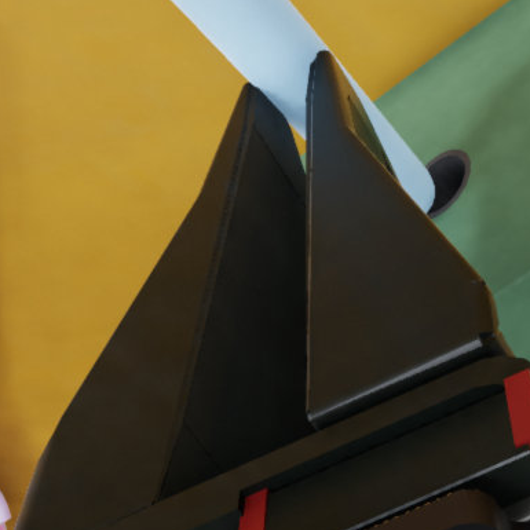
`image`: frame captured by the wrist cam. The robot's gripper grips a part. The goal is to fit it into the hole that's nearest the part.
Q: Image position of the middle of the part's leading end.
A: (408, 199)

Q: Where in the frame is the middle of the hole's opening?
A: (438, 184)

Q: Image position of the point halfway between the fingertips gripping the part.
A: (324, 125)

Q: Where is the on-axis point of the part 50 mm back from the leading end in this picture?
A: (297, 73)

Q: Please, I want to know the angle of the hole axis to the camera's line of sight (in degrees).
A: 55 deg

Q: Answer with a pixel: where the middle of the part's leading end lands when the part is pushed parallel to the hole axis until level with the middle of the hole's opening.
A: (426, 213)

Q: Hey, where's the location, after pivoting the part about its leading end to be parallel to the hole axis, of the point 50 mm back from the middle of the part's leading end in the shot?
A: (229, 61)

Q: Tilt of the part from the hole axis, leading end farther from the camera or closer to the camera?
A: Farther

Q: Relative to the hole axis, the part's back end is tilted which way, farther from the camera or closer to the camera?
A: Closer

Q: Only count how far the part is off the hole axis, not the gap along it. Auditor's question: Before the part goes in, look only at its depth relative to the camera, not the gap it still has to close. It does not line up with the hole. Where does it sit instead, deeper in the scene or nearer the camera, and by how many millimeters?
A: Nearer the camera, 2.6 mm

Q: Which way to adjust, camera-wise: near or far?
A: Far.
